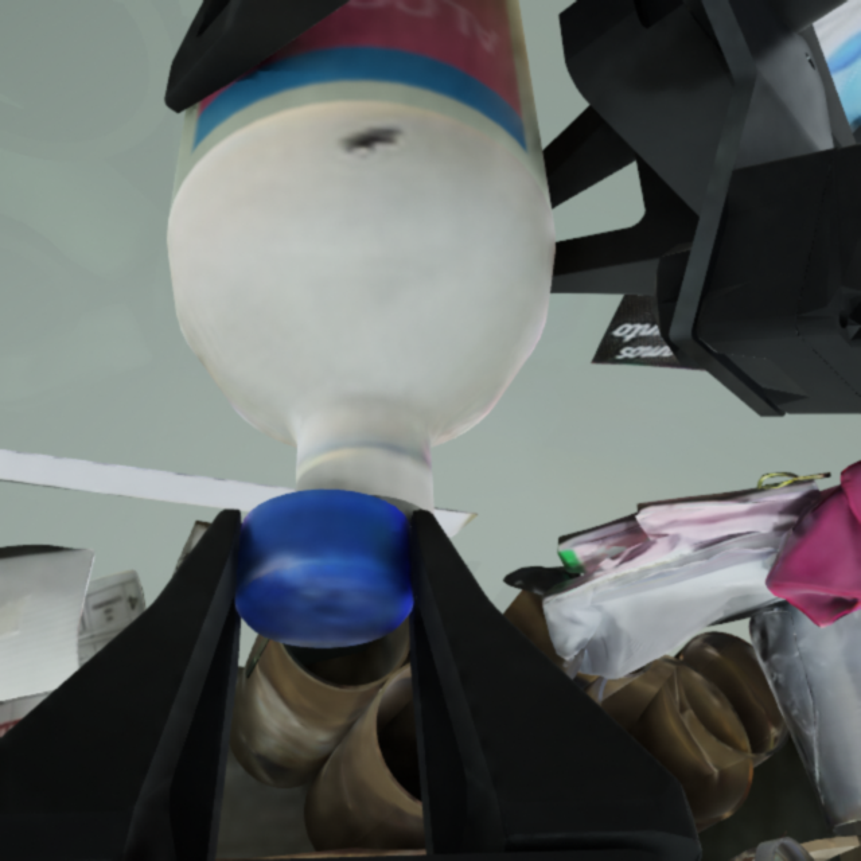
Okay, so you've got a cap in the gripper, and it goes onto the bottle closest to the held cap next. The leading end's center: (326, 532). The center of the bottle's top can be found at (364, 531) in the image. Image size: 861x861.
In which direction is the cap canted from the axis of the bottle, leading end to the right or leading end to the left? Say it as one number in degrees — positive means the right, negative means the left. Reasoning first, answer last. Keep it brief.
Leading end at (326, 532)
10 mm back along its center line: (325, 587)
If it were straight, that would be at (325, 587)
The difference has a component of 0.2 px to the left
At about 6.22 px/mm, that's 0.2 / 6.22 = 0.0 mm
Its back end leans asin(0.0 / 10) = 0° that way
Answer: 0
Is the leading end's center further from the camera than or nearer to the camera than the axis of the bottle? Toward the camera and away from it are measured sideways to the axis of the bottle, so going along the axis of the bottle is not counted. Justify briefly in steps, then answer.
Leading end at (326, 532), bottle at (364, 531)
Gap along the axis ≈ 2.1 mm
Pushed straight on, it lands at (326, 522)
Its miss has a component of 9.2 px nearer to the camera
Scale that way ≈ 2.87 px/mm
Offset = 9.2 / 2.87 = 3.2 mm
Answer: Nearer
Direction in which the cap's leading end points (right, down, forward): [-0.04, -0.82, 0.57]
